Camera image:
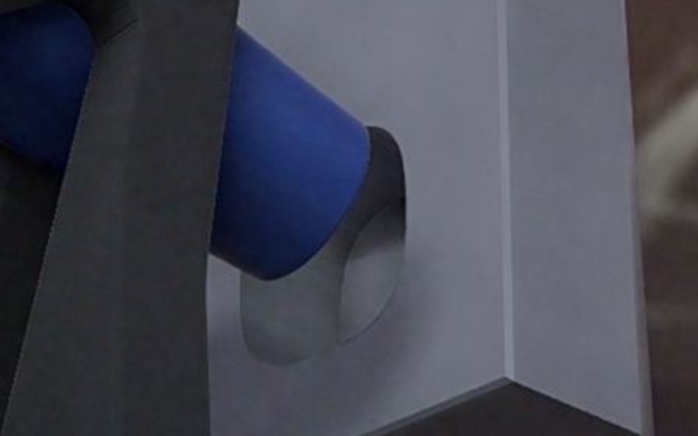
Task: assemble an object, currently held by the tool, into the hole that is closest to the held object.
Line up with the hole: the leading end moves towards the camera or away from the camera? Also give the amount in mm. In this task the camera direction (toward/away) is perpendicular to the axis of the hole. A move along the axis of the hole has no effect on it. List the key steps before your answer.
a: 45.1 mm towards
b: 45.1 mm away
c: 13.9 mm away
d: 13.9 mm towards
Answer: Leading end at [309, 200], hole at [321, 245]
Gap along the axis ≈ 14.0 mm
Pushed straight in, it lands at [425, 252]
Its miss has a component of 98.2 px towards the camera
Scale that way ≈ 7.08 px/mm
Offset = 98.2 / 7.08 = 13.9 mm
=> c
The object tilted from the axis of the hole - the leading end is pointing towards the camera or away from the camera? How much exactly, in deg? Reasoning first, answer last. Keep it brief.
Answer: Leading end at [309, 200]
20 mm back along its center line: [120, 79]
If it were straight, that would be at [127, 118]
The difference has a component of 29.3 px away from the camera
At about 6.96 px/mm, that's 29.3 / 6.96 = 4.2 mm
Its rear end leans asin(4.2 / 20) = 12° that way, so its leading end points towards the camera
=> 12° towards
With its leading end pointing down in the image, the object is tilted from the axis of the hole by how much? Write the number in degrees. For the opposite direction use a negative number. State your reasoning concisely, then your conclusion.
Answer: Leading end at [309, 200]
20 mm back along its center line: [120, 79]
If it were straight, that would be at [127, 118]
The difference has a component of 32.5 px up in the image
At about 12.48 px/mm, that's 32.5 / 12.48 = 2.6 mm
Its rear end leans asin(2.6 / 20) = 7° that way, so its leading end points down in the image
=> 7
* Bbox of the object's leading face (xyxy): [249, 118, 371, 283]
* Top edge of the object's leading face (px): [358, 119]
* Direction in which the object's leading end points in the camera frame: [0.71, 0.51, 0.48]
